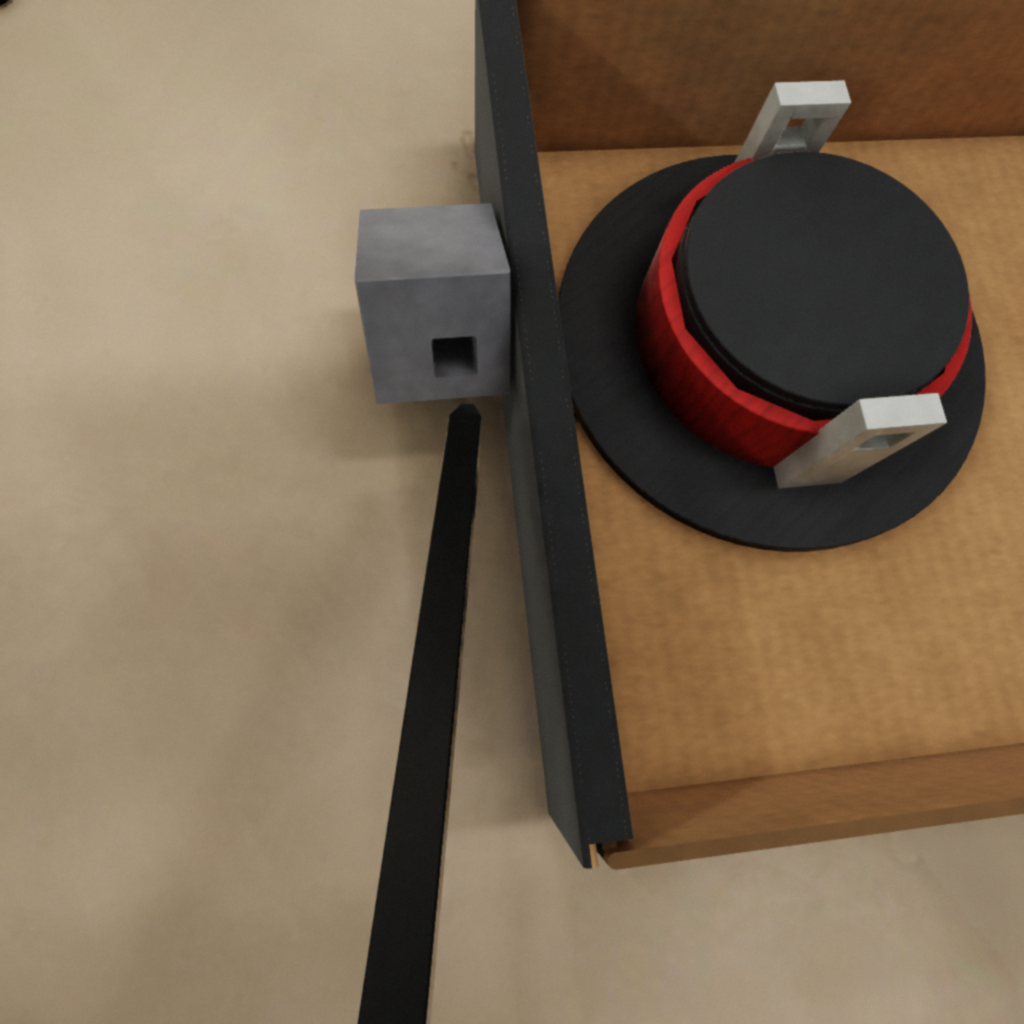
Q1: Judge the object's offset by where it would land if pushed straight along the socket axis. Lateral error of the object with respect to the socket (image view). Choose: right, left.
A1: Right

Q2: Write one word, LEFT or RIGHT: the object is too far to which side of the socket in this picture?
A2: RIGHT

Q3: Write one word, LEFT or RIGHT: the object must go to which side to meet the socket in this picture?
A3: LEFT

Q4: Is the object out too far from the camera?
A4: Yes

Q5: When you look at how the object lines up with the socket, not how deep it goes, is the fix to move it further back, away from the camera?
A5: No

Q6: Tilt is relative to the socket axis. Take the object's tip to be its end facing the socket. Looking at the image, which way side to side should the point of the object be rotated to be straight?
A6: Left

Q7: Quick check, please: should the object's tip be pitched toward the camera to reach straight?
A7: Yes

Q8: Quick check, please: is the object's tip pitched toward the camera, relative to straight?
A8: No

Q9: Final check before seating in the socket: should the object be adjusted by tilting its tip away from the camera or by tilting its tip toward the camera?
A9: It should be adjusted by tilting its tip 2.2° toward the camera.
